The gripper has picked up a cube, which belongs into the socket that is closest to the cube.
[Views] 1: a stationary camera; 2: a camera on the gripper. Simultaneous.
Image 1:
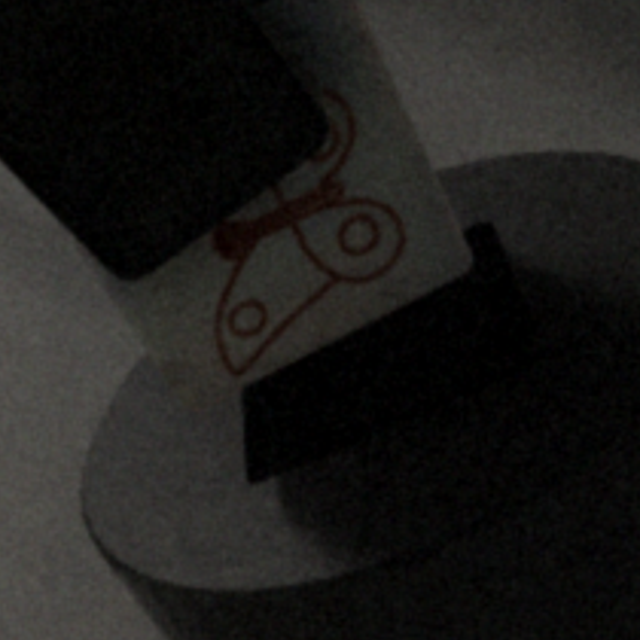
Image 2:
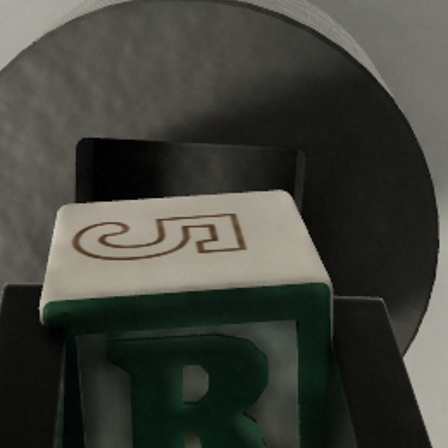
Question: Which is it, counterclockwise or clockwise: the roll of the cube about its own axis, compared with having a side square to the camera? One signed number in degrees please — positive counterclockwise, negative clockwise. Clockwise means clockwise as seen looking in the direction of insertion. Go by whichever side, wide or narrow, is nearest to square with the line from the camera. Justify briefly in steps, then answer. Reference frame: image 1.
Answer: Across its leading end, its midline runs from [171, 336] to [437, 195]
Square to the camera, that would run from [172, 342] to [433, 190]
So it's rolled about 4° clockwise
=> -4
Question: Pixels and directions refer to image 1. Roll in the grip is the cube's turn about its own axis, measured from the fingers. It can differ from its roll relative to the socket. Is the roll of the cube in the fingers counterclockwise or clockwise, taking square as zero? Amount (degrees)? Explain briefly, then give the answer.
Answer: Across its leading end, its midline runs from [171, 336] to [437, 195]
Square in the fingers, that would run from [170, 327] to [440, 203]
So it's rolled about 6° counterclockwise
=> counterclockwise, 6°
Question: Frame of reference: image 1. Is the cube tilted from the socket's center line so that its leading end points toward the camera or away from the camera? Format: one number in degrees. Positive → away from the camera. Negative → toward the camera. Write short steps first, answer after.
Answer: If it were straight, the cube would be seen about 65° from end-on
It's seen about 60° from end-on
Its rear end leans 65 - 60 = 5° toward the camera, so its leading end points away from the camera
=> +5
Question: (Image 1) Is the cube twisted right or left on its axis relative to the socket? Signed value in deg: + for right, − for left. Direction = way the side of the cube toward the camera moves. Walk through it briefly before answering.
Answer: Across its leading end, its midline runs from [171, 336] to [437, 195]
Matched to the socket, that would run from [170, 328] to [440, 202]
So it's rolled about 5° right
=> +5
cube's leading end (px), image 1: [302, 267]
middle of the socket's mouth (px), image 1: [376, 344]
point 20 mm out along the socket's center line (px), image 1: [293, 179]
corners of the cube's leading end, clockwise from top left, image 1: [155, 263], [400, 131], [480, 271], [190, 421]
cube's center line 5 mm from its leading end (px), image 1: [280, 227]
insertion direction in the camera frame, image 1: [0.41, 0.69, 0.60]
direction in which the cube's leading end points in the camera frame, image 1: [0.40, 0.62, 0.68]
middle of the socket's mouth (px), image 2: [185, 249]
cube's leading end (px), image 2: [180, 302]
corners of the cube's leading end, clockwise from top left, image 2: [54, 202], [290, 187], [296, 394], [75, 410]
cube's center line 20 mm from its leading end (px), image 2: [186, 372]
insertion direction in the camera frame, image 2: [0.04, -0.29, 0.95]
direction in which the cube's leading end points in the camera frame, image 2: [-0.06, -0.31, 0.95]
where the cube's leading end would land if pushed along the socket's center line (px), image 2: [184, 270]
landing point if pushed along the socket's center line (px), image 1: [349, 356]
